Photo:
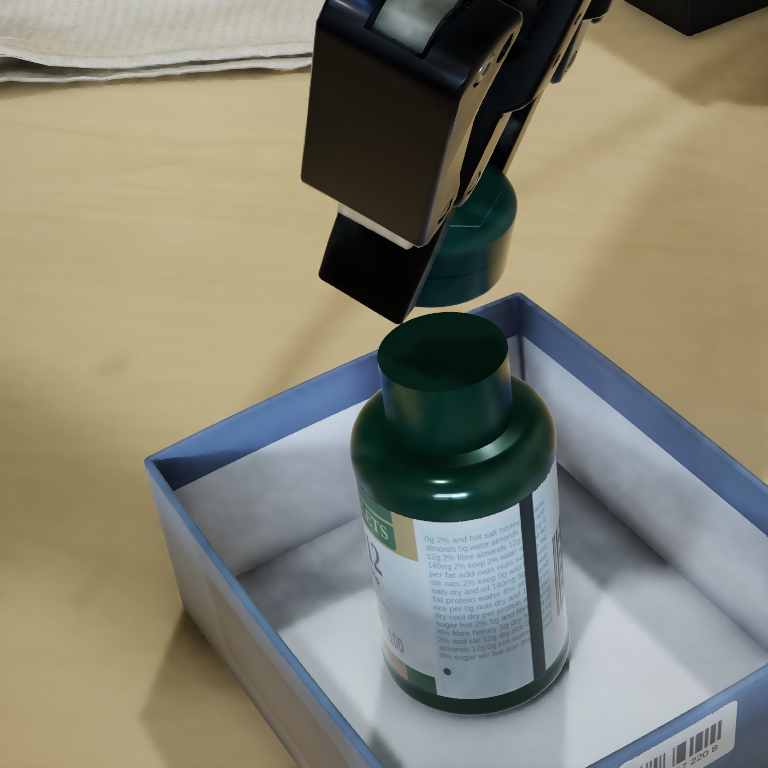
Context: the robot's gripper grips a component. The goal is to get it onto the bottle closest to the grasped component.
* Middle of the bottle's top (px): (442, 350)
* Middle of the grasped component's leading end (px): (421, 251)
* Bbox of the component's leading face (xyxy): [334, 198, 507, 309]
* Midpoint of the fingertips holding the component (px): (407, 239)
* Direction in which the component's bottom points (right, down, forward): [-0.08, 0.71, 0.70]
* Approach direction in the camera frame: [0.11, 0.78, 0.62]
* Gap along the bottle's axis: 26.2 mm
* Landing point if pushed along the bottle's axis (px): (431, 343)
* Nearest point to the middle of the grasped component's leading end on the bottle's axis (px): (431, 258)
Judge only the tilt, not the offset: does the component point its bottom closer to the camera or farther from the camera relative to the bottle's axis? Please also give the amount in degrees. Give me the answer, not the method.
7° farther
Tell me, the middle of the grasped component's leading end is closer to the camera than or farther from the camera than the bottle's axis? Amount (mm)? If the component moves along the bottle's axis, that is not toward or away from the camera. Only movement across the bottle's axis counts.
3.4 mm farther
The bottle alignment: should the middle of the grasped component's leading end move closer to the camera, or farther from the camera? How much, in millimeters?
3.4 mm closer
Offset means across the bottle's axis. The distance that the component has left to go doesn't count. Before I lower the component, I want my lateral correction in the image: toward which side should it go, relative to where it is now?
The right.
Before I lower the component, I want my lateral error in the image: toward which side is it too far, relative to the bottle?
The left.
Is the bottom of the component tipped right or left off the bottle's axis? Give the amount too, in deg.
11° left
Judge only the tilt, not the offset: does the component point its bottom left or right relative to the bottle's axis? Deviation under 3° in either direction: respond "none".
Left
